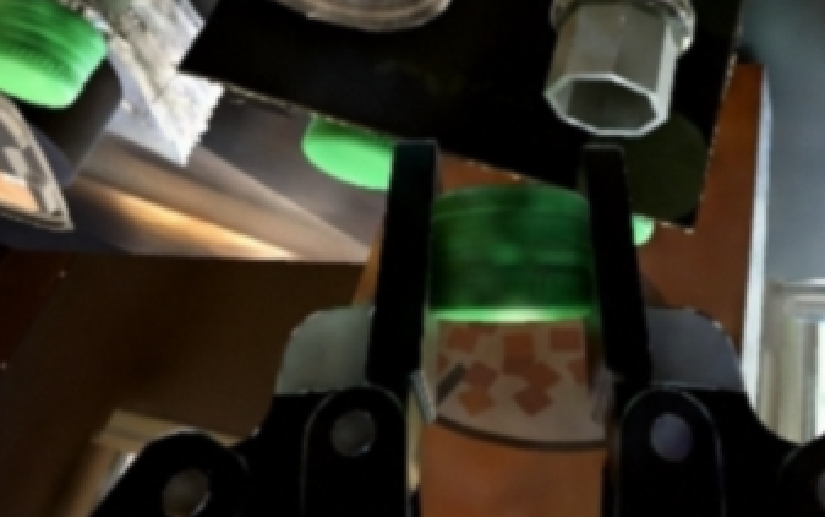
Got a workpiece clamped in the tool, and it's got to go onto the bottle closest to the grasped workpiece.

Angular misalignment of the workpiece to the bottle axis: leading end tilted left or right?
left

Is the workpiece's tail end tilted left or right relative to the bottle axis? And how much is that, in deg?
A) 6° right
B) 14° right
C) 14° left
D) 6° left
B

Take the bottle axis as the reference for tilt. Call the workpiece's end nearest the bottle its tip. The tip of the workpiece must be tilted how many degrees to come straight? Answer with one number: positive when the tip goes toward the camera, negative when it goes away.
-10°

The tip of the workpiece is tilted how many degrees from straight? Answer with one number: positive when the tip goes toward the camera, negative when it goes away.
+10°

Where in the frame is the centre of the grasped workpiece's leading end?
(509,200)

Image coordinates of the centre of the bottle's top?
(604,106)

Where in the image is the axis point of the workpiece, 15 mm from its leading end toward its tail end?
(509,300)

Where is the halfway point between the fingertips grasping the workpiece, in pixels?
(509,172)

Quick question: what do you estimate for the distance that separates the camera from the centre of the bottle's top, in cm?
12.8 cm

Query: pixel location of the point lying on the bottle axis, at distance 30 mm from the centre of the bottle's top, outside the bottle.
(569,283)

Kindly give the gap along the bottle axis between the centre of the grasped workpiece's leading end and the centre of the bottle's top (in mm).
19.0 mm

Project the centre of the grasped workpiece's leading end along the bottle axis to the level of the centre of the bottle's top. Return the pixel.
(536,97)
